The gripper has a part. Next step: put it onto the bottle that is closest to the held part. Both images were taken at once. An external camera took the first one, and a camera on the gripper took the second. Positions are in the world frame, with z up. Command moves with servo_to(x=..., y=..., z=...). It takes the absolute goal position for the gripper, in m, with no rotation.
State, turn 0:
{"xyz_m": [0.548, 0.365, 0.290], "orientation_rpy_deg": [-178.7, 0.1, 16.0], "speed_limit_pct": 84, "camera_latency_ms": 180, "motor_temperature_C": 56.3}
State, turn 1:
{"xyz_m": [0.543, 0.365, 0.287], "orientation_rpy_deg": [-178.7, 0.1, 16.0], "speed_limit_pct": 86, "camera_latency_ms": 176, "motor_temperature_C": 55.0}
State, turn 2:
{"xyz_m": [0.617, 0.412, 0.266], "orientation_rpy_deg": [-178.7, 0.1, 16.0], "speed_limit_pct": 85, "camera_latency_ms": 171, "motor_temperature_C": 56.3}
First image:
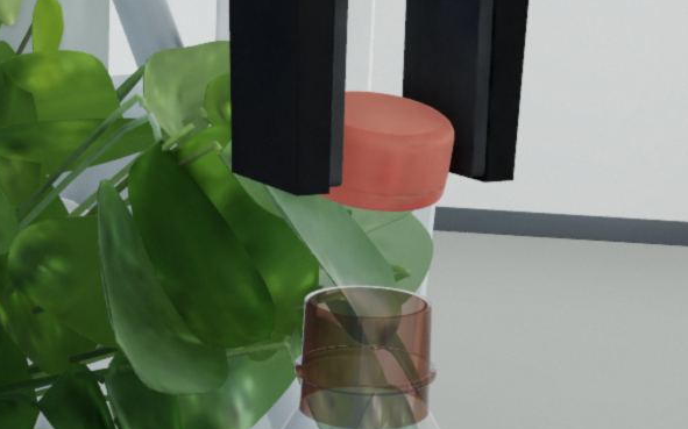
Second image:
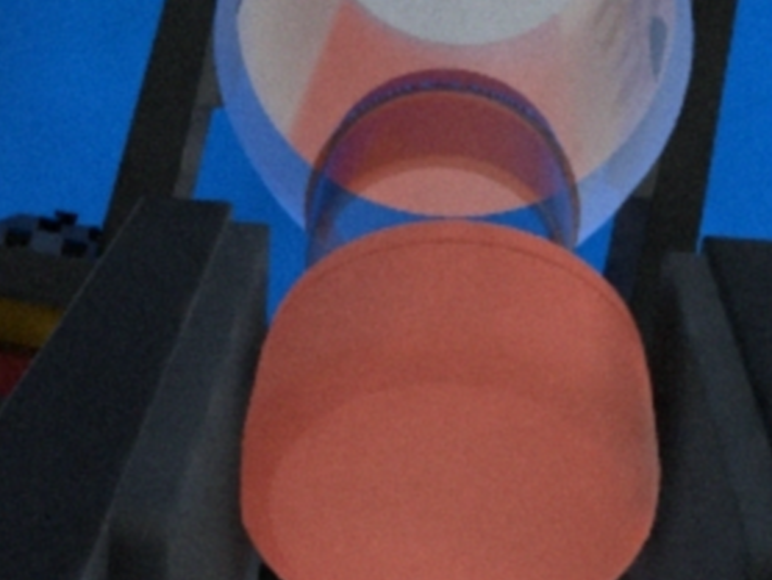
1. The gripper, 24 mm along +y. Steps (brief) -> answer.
Now at [0.617, 0.412, 0.266]
Move by [0.000, 0.024, 0.000]
x: 0.617 + 0.000 = 0.617
y: 0.412 + 0.024 = 0.436
z: 0.266 + 0.000 = 0.266
Answer: servo_to(x=0.617, y=0.436, z=0.266)

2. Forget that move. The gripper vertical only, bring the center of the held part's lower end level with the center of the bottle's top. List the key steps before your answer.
Now at [0.617, 0.412, 0.266]
Move by [0.000, 0.000, -0.023]
x: 0.617 + 0.000 = 0.617
y: 0.412 + 0.000 = 0.412
z: 0.266 - 0.023 = 0.243
Answer: servo_to(x=0.617, y=0.412, z=0.243)

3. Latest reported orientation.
[-178.7, 0.1, 16.0]
